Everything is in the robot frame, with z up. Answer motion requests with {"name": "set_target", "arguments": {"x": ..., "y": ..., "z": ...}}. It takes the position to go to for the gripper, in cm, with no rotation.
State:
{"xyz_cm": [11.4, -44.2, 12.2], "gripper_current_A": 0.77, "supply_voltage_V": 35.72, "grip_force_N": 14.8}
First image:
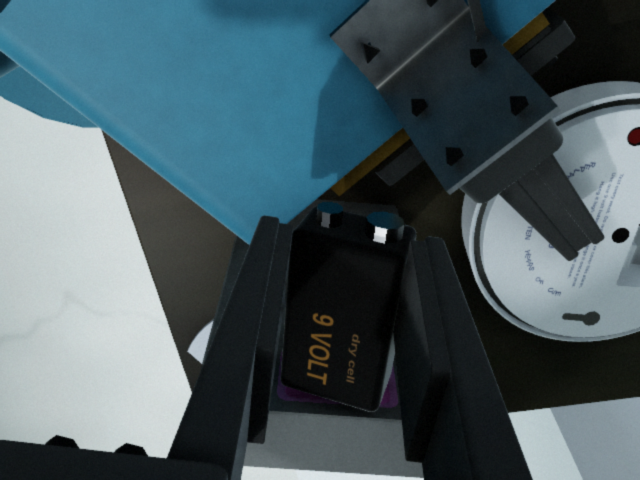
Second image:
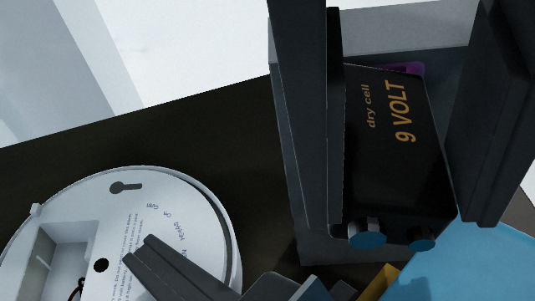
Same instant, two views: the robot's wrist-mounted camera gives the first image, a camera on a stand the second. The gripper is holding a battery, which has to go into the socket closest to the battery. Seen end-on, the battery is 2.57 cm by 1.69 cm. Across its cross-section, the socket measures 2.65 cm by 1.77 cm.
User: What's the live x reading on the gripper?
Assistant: 11.4 cm
